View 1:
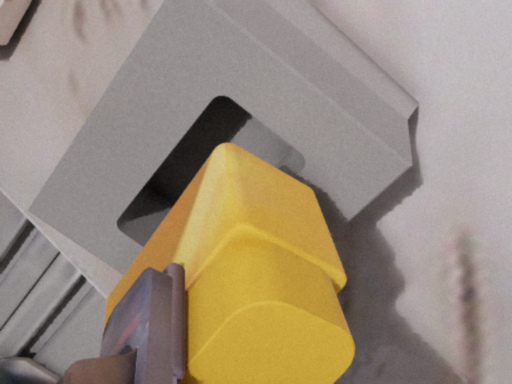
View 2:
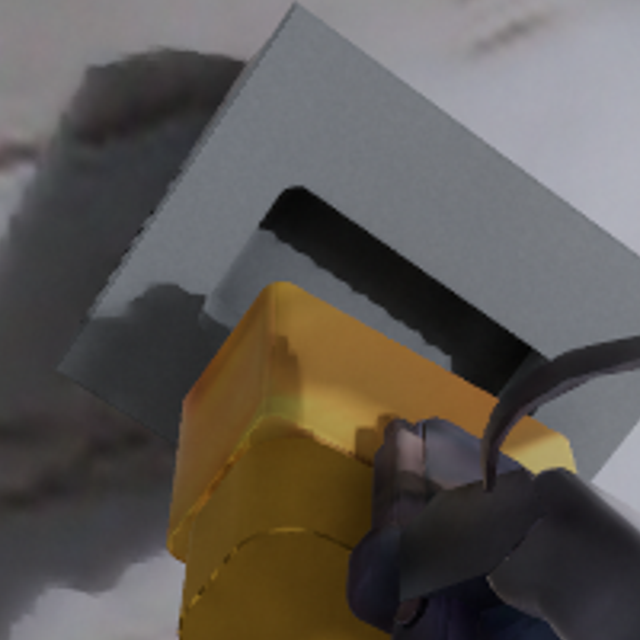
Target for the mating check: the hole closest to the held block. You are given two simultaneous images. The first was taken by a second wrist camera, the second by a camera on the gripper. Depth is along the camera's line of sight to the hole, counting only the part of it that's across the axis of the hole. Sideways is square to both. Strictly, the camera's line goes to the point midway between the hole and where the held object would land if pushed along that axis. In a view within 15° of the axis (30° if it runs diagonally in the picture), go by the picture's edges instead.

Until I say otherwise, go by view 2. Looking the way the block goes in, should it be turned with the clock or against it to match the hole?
With it
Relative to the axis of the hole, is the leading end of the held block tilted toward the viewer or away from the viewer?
Toward
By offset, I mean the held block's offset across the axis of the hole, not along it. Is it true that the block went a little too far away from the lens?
Yes
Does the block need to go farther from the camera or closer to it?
Closer to the camera, by 8 mm.
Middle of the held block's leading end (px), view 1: (207, 250)
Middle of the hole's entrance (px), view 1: (204, 195)
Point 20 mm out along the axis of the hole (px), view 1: (188, 230)
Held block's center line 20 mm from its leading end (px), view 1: (212, 297)
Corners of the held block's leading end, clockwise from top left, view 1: (222, 136), (320, 192), (194, 342), (101, 305)
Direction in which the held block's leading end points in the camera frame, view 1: [-0.13, -0.51, 0.85]
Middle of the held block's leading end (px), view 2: (381, 427)
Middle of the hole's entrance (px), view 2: (381, 347)
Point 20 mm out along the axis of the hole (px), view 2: (384, 375)
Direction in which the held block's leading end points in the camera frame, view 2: [-0.07, -0.56, 0.83]
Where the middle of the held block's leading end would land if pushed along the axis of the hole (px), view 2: (377, 384)
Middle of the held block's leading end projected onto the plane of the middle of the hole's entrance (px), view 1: (227, 200)
